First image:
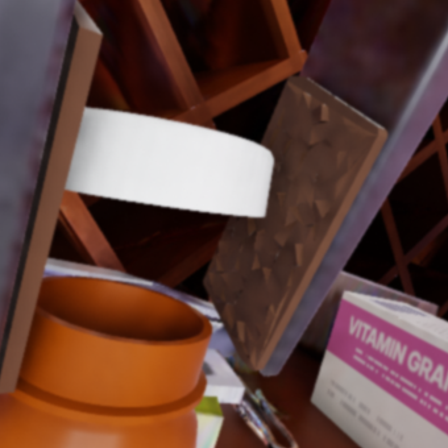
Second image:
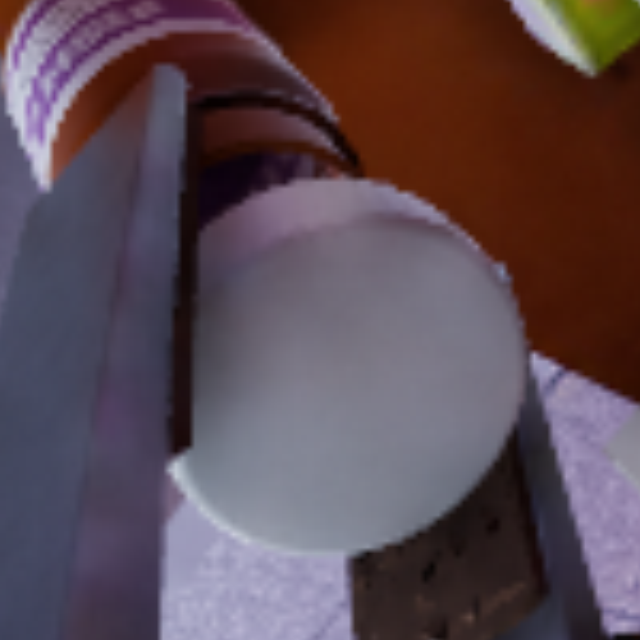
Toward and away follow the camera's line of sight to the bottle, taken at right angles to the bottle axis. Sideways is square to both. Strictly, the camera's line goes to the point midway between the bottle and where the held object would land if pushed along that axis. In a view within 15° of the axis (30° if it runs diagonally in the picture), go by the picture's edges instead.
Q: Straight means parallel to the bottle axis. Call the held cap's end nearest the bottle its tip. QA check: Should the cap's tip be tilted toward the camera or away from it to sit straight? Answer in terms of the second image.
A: The tip should be tilted 7.5° toward the camera.
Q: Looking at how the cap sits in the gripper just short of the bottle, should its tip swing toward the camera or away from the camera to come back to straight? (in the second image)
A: Its tip should swing 7.5° toward the camera.
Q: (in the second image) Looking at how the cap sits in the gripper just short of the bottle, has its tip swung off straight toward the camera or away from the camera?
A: Its tip has swung 7.5° away from the camera.
